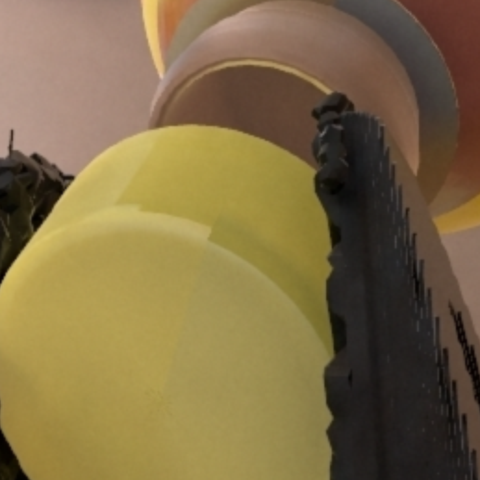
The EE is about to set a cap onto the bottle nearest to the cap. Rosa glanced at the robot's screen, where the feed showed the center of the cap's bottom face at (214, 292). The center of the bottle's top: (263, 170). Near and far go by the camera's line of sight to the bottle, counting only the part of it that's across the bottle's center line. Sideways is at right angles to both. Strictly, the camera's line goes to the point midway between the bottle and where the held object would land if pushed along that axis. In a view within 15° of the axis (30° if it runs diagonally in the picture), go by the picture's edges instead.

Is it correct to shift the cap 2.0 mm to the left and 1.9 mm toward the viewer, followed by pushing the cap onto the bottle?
Not yet. Tilt the cap's back end 2 degrees to the left and 4 degrees away from the viewer, pivoting on its leading end. Then make that move, and guide it straight on.
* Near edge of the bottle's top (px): (322, 72)
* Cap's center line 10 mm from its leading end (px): (184, 353)
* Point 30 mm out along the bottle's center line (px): (157, 336)
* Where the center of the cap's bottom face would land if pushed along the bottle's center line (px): (272, 196)
